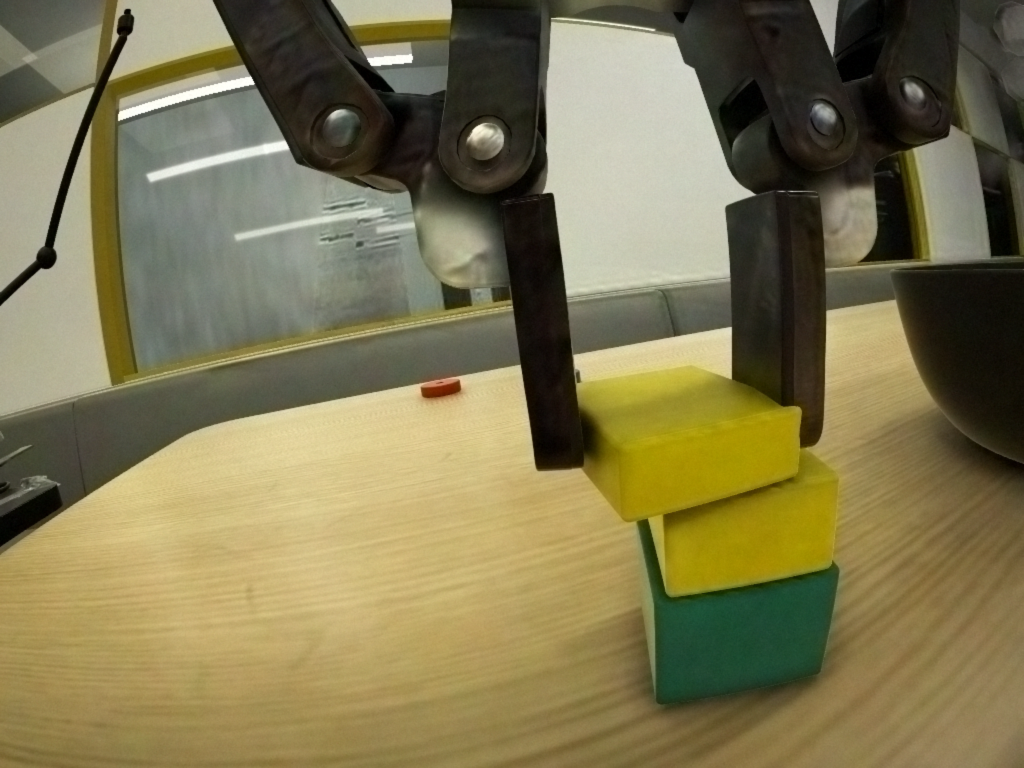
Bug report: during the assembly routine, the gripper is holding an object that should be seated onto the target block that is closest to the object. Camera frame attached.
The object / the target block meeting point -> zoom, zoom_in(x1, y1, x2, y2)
zoom_in(410, 170, 980, 740)
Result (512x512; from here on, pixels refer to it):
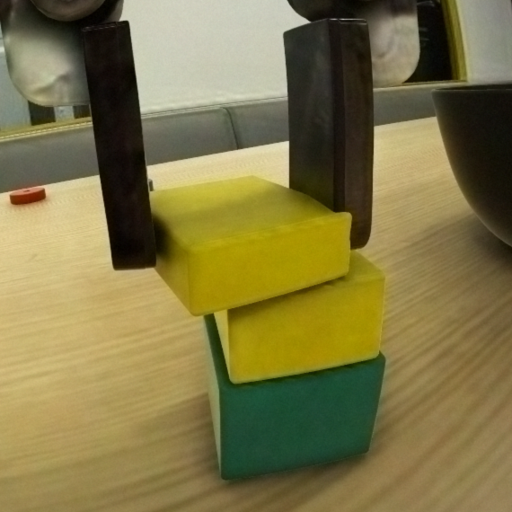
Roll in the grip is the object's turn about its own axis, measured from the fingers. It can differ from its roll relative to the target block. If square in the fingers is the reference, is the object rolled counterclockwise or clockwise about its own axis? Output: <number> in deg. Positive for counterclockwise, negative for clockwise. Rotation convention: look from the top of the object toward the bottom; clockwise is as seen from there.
+15.0
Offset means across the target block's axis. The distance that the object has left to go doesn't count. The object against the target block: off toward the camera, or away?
toward the camera
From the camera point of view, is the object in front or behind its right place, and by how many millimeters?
In front, 7.1 mm
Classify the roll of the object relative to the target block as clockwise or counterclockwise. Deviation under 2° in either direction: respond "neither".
Counterclockwise
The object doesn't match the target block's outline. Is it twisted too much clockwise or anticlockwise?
anticlockwise
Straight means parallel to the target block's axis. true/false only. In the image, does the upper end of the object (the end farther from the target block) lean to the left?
false
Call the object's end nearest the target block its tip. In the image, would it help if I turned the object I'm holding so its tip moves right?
Yes
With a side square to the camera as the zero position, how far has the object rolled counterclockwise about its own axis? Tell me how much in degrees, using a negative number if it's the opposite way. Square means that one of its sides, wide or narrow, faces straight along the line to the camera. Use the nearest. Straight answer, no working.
+26.3
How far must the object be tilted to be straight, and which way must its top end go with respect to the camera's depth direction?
2.8 degrees, top end away from the camera
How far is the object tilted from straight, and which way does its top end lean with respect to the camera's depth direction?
2.8 degrees, top end toward the camera
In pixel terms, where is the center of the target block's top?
(285, 253)
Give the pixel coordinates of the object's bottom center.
(231, 261)
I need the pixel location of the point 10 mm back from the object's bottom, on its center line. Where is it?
(230, 206)
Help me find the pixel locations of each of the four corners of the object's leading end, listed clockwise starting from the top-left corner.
(133, 246), (255, 222), (350, 276), (192, 321)
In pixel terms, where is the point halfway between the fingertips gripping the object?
(233, 246)
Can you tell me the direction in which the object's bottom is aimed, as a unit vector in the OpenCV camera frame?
[0.12, 0.97, 0.23]
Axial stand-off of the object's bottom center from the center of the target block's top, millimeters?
1.9 mm
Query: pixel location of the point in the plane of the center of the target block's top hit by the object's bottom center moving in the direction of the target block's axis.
(232, 271)
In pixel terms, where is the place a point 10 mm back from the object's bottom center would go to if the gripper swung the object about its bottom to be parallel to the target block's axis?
(227, 206)
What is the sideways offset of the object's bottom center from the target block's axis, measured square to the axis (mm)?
12.4
